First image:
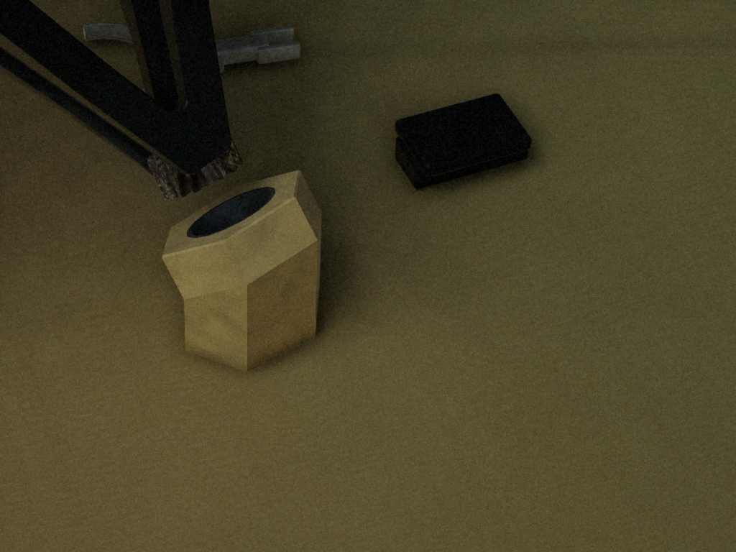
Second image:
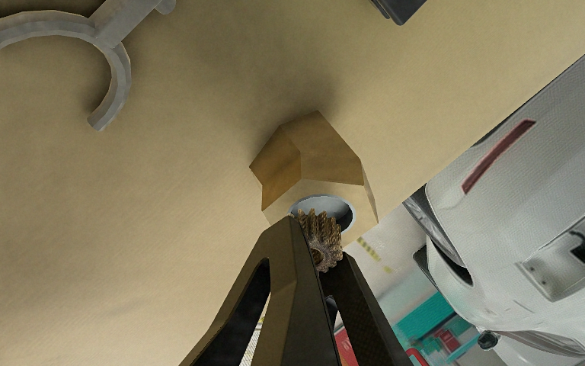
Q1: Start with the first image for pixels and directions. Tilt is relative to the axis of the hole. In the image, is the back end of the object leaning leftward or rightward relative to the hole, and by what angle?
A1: Rightward, 2°

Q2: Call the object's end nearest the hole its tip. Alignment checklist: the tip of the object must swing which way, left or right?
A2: right

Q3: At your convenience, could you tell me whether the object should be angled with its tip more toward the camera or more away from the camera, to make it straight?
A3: Away

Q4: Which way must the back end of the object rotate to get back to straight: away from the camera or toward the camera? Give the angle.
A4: Toward the camera, 5°

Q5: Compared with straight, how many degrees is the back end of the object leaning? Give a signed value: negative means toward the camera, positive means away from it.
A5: +5°

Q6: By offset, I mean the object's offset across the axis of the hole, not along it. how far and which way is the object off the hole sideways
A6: 2.3 mm left

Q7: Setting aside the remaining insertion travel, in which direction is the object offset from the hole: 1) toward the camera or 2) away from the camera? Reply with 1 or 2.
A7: 2
